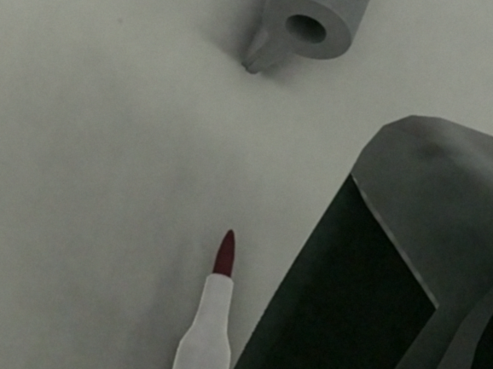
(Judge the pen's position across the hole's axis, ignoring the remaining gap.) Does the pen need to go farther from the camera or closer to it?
Closer to the camera, by 9.6 mm.
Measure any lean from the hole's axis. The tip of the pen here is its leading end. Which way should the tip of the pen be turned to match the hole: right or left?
Right
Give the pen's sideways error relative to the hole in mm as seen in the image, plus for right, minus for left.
+2.5 mm
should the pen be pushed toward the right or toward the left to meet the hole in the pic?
toward the left
